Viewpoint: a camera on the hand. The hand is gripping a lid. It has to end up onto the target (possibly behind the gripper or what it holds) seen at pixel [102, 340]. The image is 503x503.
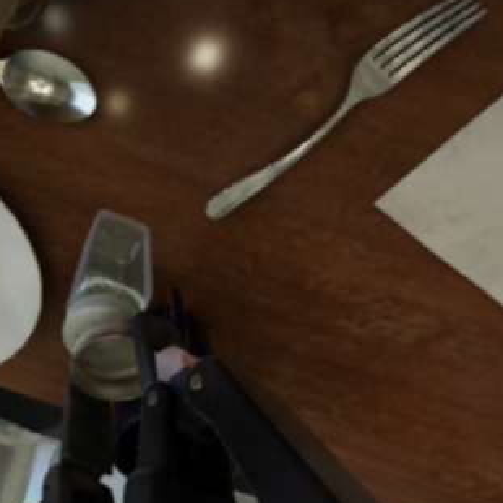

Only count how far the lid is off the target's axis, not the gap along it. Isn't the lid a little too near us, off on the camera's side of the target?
Yes
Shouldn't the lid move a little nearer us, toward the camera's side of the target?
No
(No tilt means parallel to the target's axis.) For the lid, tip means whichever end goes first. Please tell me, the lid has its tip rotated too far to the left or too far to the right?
Too far to the left.
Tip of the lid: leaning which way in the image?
Left
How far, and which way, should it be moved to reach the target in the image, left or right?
7.3 mm left
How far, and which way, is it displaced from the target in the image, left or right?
7.3 mm right
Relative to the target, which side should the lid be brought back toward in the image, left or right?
Left
